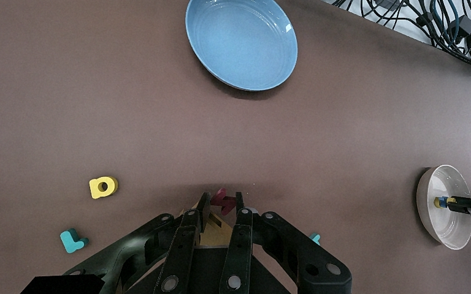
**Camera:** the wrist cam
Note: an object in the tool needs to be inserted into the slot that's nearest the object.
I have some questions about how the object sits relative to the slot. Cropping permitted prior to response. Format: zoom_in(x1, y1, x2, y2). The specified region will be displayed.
zoom_in(170, 160, 270, 260)
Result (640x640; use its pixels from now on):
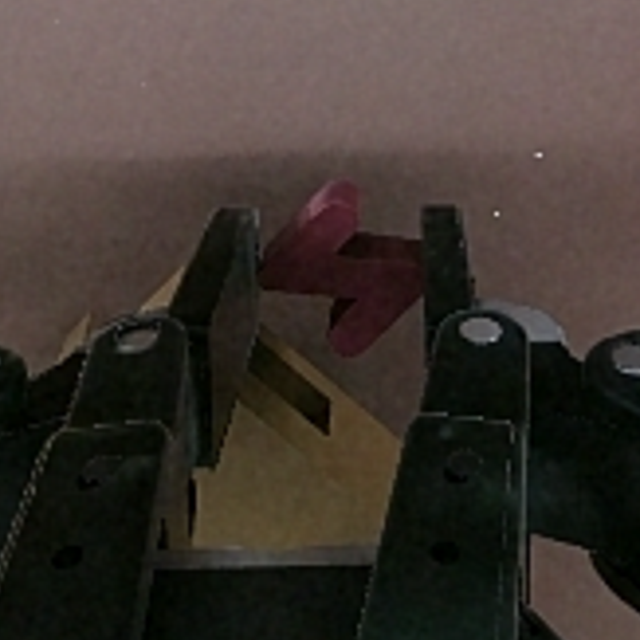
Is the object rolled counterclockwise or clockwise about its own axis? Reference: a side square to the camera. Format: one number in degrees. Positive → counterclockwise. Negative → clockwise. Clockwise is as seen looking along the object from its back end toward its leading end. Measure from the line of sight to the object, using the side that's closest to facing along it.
+21
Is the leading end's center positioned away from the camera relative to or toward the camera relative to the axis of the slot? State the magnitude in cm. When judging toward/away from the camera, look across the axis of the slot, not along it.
away, 0.04 cm
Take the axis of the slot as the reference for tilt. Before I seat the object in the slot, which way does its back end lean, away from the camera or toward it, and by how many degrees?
Toward the camera, by 3 degrees.
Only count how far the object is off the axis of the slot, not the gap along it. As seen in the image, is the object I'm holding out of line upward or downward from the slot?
upward
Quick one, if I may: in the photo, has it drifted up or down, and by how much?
Up, 5.2 mm
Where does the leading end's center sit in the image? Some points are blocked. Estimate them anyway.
(302, 309)
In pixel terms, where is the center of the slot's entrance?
(278, 375)
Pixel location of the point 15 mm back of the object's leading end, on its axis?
(358, 252)
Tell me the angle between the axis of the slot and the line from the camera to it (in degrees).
60 degrees
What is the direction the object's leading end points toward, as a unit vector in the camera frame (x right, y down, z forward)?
[-0.68, 0.72, 0.14]
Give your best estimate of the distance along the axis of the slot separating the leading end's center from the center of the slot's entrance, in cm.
1.10 cm
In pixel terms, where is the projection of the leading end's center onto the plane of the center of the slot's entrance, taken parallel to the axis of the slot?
(260, 350)
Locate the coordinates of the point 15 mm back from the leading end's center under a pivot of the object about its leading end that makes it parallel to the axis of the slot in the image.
(360, 252)
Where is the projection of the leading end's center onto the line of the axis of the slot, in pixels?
(321, 333)
